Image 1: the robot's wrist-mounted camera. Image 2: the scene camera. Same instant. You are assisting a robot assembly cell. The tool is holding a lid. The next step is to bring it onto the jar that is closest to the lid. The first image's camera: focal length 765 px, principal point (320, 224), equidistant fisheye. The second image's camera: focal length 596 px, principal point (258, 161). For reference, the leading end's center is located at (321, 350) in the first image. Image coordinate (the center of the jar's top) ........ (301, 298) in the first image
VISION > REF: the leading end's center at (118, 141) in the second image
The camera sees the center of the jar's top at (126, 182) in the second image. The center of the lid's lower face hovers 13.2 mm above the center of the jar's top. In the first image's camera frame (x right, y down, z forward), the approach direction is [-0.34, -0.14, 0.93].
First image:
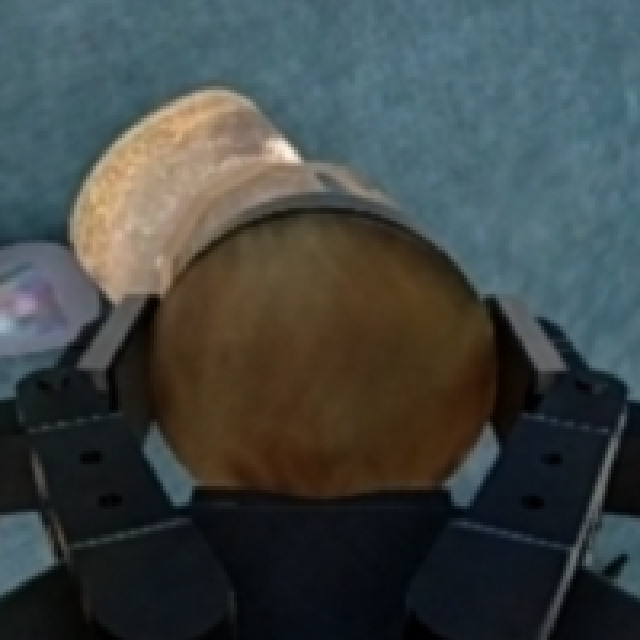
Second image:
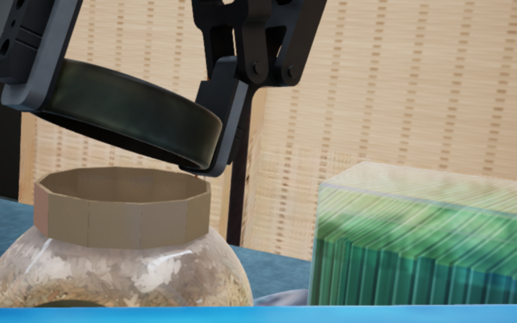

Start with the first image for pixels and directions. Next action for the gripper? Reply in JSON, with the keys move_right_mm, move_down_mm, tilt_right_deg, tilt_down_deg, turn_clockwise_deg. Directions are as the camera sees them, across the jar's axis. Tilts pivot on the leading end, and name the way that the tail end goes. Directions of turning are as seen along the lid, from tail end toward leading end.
{"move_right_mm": 0.2, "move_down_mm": -7.8, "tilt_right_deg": 20, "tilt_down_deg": -4, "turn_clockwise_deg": 0}
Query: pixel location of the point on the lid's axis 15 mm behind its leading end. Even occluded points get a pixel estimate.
(321, 380)
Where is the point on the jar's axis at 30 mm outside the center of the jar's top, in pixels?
(354, 336)
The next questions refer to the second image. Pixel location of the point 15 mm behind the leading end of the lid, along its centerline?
(132, 100)
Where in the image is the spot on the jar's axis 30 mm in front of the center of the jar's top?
(130, 94)
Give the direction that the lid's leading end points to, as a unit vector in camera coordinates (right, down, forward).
[-0.30, 0.95, -0.12]
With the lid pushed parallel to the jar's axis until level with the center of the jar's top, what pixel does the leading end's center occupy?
(116, 178)
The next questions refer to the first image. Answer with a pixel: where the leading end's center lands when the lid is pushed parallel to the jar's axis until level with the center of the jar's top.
(301, 332)
